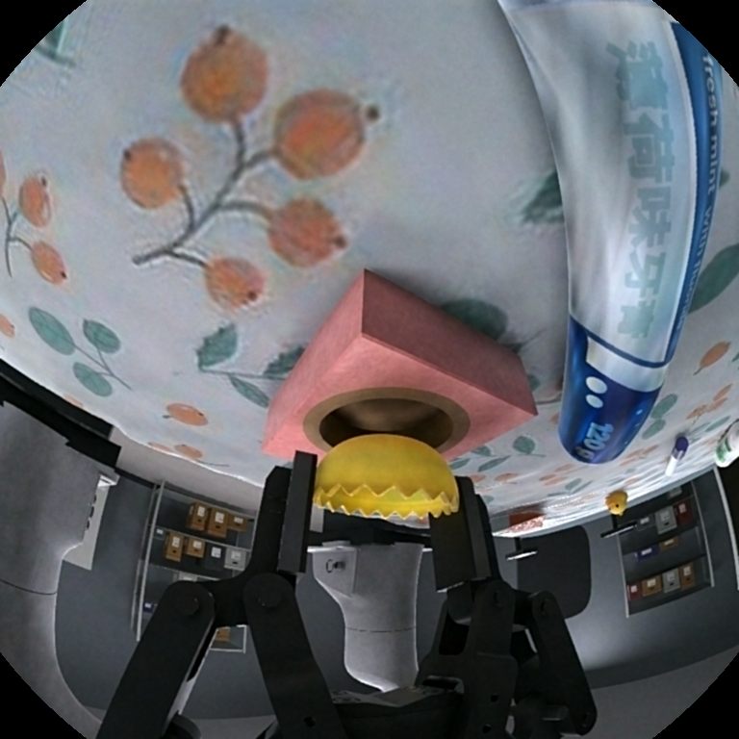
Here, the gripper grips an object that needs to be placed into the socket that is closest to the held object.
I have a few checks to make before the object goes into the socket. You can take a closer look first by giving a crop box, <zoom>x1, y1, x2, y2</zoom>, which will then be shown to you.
<zoom>320, 310, 550, 540</zoom>
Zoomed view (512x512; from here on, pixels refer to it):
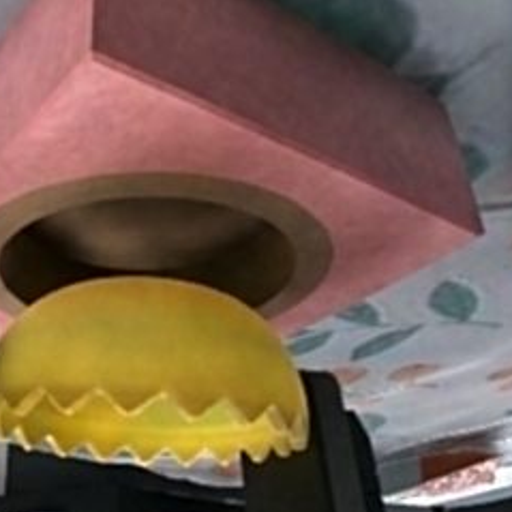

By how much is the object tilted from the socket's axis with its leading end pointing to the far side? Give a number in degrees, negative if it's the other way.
-4

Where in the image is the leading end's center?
(148, 304)

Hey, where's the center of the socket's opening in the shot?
(147, 277)

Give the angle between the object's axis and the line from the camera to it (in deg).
70°

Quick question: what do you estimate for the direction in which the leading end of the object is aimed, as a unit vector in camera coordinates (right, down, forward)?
[0.08, -0.83, 0.55]

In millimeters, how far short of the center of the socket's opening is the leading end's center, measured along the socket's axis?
5 mm

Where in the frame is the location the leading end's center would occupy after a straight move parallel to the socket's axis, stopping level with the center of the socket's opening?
(147, 276)

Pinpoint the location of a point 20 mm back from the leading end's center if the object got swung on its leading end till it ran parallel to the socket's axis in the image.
(149, 433)
